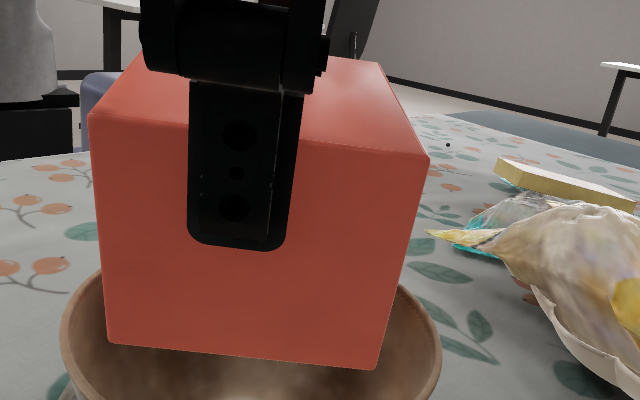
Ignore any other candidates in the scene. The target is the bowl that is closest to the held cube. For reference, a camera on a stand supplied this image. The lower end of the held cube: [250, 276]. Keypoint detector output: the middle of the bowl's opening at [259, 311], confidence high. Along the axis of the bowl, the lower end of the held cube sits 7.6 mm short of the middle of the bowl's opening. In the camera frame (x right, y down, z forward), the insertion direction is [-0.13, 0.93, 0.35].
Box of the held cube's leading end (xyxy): [88, 206, 373, 373]
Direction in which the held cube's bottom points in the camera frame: [-0.13, 0.85, 0.50]
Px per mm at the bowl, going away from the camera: 1.7
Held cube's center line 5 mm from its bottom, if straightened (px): [251, 263]
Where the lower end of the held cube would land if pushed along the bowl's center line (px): [248, 296]

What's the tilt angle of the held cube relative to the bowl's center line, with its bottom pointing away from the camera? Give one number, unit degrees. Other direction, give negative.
9.9

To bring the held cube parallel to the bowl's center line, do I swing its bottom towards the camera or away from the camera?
Towards

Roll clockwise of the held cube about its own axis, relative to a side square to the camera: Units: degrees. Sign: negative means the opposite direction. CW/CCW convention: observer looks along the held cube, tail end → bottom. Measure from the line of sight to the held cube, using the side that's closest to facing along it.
4.3

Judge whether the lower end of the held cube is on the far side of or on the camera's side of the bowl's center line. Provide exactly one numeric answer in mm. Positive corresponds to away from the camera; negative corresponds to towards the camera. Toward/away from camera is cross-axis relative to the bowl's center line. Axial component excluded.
8.3

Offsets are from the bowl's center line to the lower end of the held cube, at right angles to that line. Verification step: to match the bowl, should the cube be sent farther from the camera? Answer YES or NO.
NO

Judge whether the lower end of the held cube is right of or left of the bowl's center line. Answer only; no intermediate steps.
Left
